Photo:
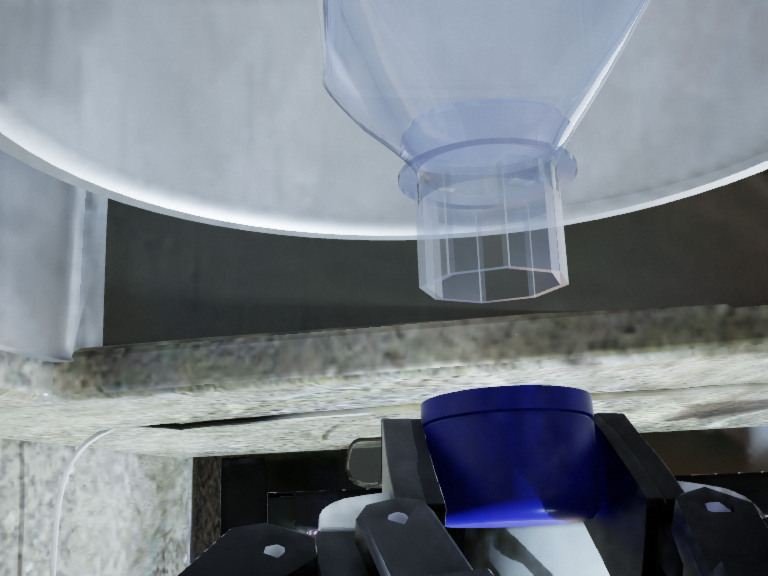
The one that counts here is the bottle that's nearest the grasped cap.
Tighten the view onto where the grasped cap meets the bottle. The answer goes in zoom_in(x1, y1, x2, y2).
zoom_in(300, 190, 670, 560)
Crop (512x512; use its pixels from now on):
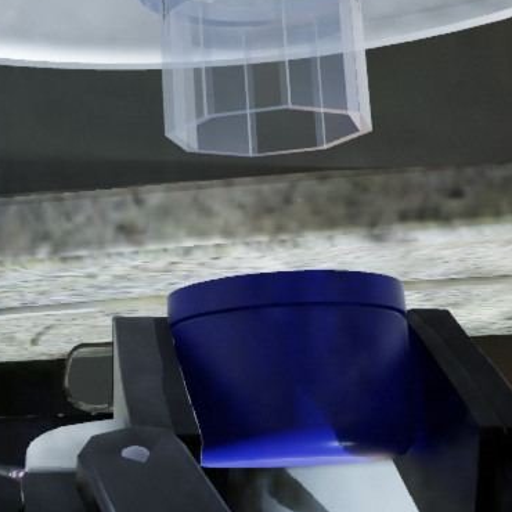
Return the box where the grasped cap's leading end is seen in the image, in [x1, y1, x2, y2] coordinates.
[166, 269, 403, 313]
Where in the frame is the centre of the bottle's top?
(269, 133)
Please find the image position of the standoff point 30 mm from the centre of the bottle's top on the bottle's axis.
(285, 375)
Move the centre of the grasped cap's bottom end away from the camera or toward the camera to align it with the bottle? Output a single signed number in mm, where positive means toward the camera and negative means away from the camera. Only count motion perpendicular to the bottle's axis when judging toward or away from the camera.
15.3
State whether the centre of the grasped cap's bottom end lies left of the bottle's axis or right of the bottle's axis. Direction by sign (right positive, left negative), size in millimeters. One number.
0.5
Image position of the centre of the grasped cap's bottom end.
(283, 293)
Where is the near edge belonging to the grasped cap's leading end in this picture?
(282, 270)
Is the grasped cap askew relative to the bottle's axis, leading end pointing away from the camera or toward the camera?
Away
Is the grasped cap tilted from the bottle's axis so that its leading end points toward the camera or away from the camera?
Away
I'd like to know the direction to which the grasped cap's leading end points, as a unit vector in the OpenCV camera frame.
[-0.03, -0.95, 0.31]
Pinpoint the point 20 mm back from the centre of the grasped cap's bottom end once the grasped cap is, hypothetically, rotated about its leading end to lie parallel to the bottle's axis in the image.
(294, 447)
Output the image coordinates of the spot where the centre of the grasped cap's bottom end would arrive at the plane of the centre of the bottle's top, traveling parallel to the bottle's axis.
(274, 160)
